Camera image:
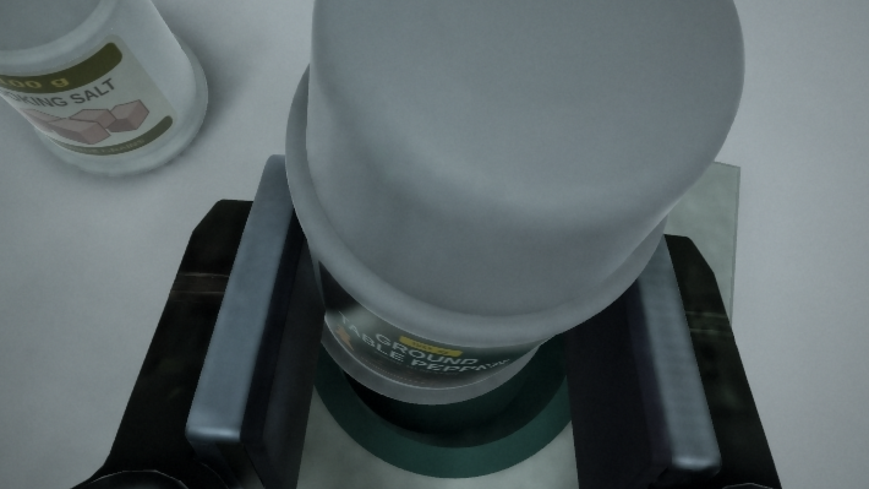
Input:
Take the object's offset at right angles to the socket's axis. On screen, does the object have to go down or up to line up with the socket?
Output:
Down
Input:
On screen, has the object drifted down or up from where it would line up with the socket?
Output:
Up
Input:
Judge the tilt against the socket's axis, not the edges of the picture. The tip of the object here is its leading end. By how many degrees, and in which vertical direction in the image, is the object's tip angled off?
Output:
5.0° down
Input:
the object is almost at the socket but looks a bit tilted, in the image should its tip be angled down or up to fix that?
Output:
its tip should be angled up.
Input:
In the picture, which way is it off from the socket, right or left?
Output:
left
